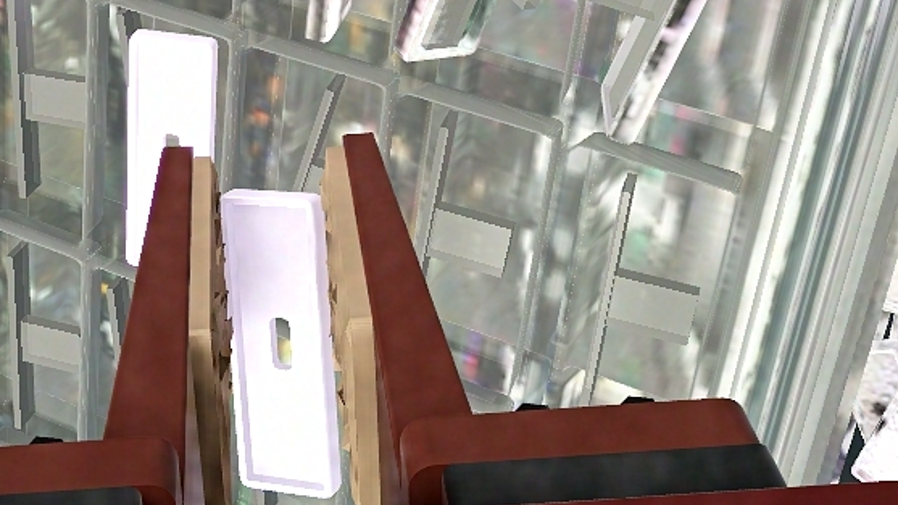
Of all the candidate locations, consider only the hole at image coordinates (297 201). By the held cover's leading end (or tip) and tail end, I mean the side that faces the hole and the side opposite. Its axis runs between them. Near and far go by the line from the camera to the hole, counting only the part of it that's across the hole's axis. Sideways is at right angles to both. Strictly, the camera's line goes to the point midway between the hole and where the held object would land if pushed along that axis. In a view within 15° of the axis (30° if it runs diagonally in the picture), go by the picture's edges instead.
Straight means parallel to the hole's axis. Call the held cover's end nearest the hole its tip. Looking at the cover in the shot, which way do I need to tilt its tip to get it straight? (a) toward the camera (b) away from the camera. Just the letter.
a
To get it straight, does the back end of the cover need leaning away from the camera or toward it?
Away from the camera
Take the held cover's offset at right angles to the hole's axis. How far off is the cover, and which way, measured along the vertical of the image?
12 mm toward the bottom
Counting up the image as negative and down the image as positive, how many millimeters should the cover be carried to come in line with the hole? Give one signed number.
-12 mm
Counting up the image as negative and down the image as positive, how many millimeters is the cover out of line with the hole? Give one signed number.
+12 mm
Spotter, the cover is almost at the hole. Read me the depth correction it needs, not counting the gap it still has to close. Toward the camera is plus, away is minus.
-11 mm
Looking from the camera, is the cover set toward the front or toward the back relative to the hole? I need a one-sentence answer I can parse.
It is set toward the front.
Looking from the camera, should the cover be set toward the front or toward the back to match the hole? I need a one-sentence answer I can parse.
It should be set toward the back.
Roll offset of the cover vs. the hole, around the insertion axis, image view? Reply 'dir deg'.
ccw 14
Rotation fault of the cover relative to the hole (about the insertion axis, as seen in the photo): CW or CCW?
CCW
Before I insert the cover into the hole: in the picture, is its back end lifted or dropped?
Lifted
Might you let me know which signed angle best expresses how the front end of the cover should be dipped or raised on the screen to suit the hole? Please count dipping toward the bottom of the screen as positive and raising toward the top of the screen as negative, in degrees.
-4°
